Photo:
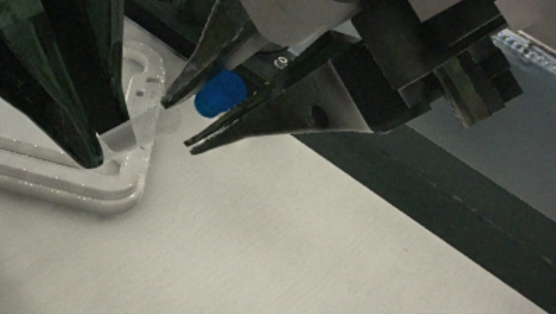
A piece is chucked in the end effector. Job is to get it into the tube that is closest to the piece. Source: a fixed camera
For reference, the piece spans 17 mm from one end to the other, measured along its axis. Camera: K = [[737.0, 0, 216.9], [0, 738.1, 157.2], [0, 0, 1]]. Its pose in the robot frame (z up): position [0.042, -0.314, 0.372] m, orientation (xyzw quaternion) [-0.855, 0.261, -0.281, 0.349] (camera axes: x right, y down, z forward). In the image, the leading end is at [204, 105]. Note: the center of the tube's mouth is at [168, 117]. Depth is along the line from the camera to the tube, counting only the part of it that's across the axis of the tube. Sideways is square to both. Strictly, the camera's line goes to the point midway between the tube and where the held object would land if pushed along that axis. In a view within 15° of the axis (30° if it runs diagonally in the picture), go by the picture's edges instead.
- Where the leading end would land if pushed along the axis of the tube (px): [181, 116]

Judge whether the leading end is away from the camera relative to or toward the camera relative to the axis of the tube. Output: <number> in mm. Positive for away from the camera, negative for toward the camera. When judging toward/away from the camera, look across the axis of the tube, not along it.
6

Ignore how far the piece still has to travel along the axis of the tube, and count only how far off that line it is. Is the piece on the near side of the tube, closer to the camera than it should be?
No
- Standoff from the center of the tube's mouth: 15 mm
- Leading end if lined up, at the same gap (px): [191, 106]

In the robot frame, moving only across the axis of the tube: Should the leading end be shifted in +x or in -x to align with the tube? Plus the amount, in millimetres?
6 mm -x

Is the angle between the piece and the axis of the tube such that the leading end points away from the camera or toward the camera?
Toward

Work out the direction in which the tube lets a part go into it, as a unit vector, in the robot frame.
[0.07, 0.60, -0.80]
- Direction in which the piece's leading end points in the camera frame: [-0.59, 0.35, 0.73]

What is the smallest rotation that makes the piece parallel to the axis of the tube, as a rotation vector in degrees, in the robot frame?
[7, -4, -2]

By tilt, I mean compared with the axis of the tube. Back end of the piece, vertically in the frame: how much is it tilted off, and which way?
6.8°, up
